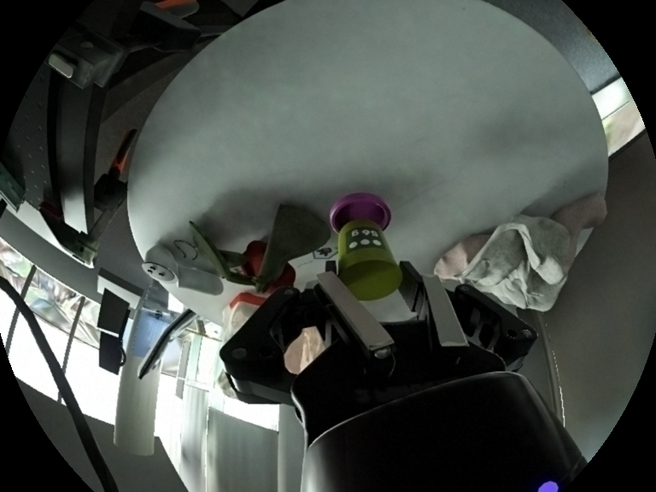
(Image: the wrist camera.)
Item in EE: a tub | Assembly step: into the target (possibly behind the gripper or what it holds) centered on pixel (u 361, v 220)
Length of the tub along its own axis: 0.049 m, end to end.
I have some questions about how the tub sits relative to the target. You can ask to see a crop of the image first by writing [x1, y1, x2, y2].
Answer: [290, 180, 430, 320]
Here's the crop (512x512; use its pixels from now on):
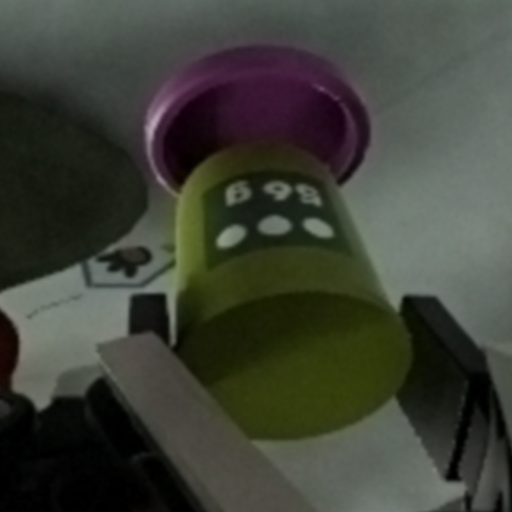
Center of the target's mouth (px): [260, 148]
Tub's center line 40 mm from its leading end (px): [277, 337]
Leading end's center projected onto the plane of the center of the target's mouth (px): [256, 186]
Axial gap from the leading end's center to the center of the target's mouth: 5.0 mm
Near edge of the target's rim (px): [252, 78]
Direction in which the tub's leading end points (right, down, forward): [0.00, -0.69, 0.72]
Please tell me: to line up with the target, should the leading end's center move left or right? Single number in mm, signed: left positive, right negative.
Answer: -1.8
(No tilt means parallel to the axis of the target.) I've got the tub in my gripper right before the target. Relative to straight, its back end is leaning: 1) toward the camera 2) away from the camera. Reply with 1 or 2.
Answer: 1
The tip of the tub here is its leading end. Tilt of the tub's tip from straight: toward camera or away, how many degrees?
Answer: Away, 9.1°
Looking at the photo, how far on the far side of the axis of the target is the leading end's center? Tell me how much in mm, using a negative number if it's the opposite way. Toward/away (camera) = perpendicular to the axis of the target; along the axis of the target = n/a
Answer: 12.8
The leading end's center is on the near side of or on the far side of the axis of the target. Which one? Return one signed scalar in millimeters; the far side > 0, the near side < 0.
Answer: 12.8
